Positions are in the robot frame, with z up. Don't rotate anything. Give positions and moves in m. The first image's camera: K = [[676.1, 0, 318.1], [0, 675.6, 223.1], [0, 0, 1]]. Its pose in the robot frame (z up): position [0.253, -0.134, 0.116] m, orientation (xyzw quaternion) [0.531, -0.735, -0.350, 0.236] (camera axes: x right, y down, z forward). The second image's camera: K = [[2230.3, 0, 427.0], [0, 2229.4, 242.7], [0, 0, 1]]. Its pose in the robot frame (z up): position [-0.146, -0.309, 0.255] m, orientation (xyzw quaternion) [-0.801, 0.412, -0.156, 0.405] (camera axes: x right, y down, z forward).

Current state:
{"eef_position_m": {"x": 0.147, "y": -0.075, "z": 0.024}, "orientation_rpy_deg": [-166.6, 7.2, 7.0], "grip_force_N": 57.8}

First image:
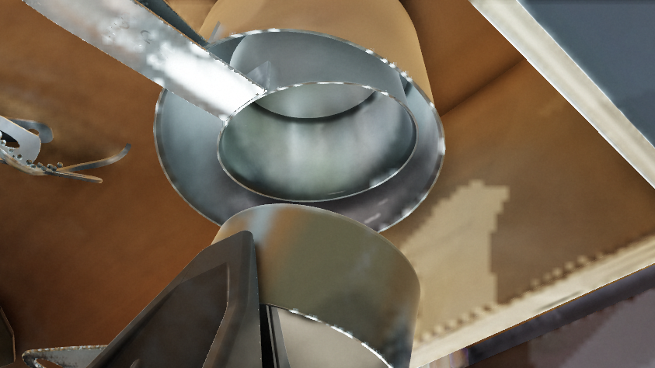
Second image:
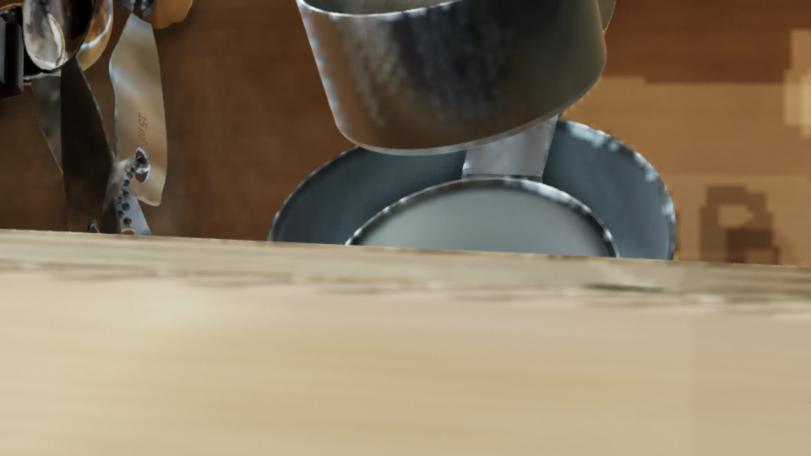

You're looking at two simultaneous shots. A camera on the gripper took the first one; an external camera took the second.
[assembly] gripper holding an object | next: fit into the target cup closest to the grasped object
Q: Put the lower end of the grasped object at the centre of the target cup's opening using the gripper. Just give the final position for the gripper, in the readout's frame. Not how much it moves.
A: {"x": 0.151, "y": -0.070, "z": -0.016}
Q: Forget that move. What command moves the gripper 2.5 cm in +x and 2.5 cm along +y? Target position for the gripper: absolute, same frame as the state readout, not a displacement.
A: {"x": 0.172, "y": -0.050, "z": 0.024}
